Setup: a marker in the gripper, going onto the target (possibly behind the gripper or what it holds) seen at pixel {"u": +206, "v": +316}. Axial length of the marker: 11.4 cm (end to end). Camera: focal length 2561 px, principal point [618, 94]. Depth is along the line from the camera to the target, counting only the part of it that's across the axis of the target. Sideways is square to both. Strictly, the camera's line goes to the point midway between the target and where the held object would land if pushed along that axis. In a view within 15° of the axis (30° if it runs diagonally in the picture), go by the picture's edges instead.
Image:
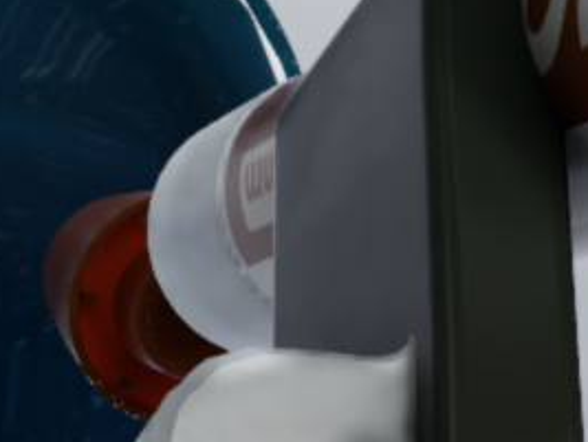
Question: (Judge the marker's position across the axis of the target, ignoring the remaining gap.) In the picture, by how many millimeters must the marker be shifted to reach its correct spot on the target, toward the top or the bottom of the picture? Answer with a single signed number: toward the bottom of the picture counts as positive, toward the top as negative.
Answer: +7.3 mm

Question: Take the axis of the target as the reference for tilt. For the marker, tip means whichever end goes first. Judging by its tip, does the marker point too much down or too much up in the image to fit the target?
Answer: down

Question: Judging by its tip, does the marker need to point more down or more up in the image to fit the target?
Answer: up

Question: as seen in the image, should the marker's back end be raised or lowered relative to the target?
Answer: it should be lowered.
